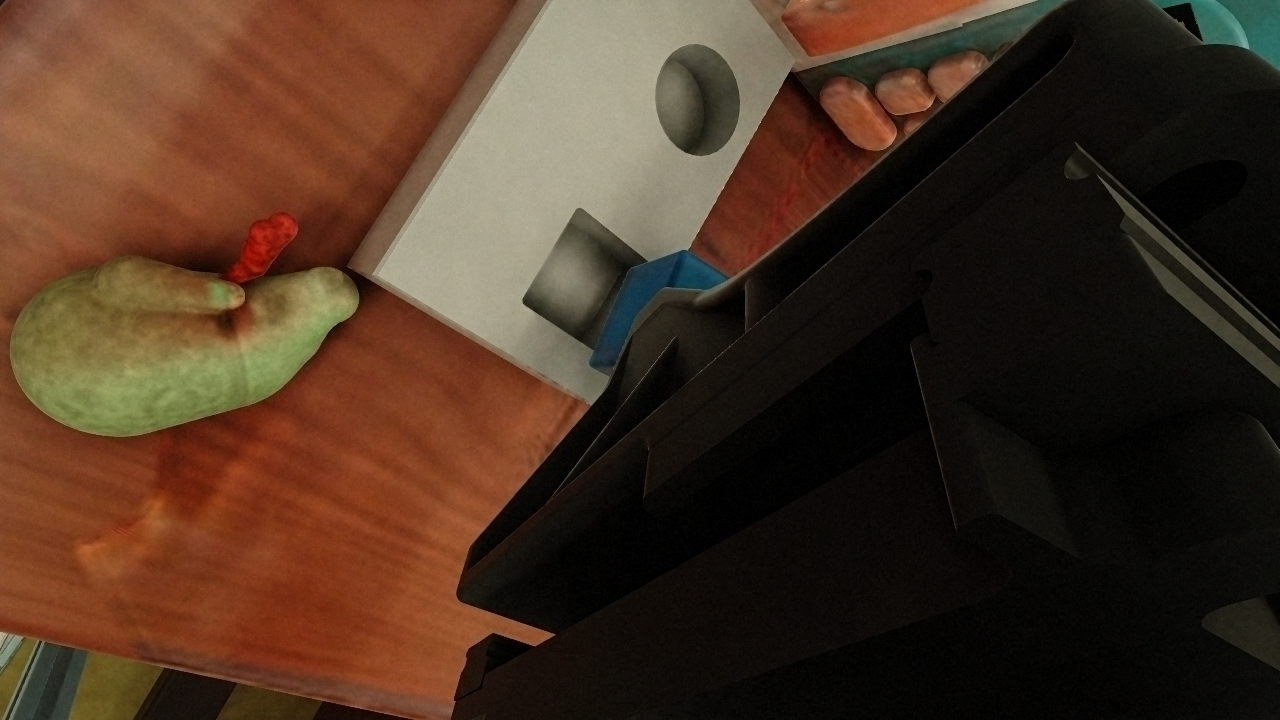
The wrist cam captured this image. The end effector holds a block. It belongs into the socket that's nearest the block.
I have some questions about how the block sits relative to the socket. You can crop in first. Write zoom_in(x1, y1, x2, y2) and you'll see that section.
zoom_in(440, 100, 880, 540)
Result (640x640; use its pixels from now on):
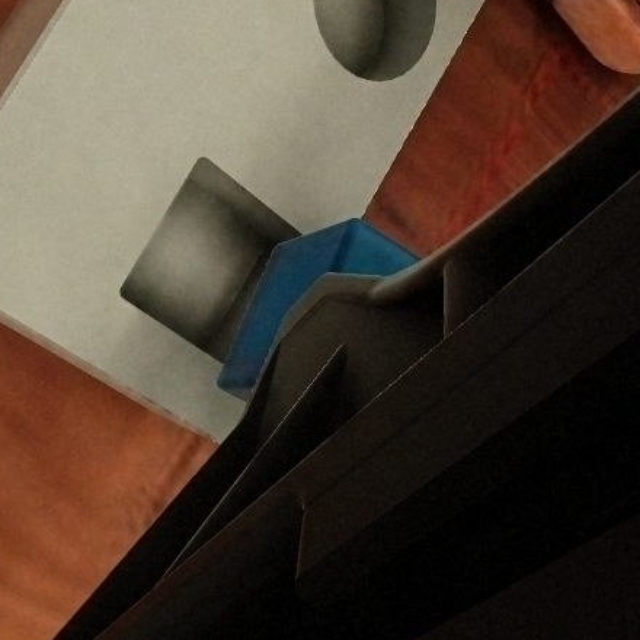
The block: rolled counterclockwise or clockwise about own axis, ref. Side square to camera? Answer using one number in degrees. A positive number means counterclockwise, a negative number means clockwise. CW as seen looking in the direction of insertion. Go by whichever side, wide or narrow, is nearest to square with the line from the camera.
-32.5
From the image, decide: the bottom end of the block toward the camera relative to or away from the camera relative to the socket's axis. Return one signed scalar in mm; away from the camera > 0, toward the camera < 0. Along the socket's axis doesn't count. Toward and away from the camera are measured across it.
15.9
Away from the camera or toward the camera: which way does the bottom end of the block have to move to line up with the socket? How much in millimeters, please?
Toward, 15.9 mm
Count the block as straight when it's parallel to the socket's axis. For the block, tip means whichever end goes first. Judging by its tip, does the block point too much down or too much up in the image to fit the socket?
down
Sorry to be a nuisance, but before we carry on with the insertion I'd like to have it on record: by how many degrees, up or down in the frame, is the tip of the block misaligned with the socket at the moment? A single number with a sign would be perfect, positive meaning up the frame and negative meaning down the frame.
-10.8°
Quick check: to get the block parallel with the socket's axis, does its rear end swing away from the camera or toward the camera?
Away
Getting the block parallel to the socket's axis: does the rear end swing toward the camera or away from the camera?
Away
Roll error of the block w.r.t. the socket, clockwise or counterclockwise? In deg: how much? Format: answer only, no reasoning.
Counterclockwise, 3.6 degrees
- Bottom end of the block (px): [308, 349]
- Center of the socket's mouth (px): [221, 267]
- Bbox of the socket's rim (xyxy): [116, 153, 314, 374]
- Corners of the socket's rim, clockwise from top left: [201, 153], [314, 244], [239, 374], [116, 294]
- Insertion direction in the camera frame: [-0.53, -0.17, 0.83]
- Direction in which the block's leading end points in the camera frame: [-0.45, 0.03, 0.89]
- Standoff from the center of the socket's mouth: 12.9 mm
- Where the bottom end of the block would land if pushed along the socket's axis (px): [275, 339]
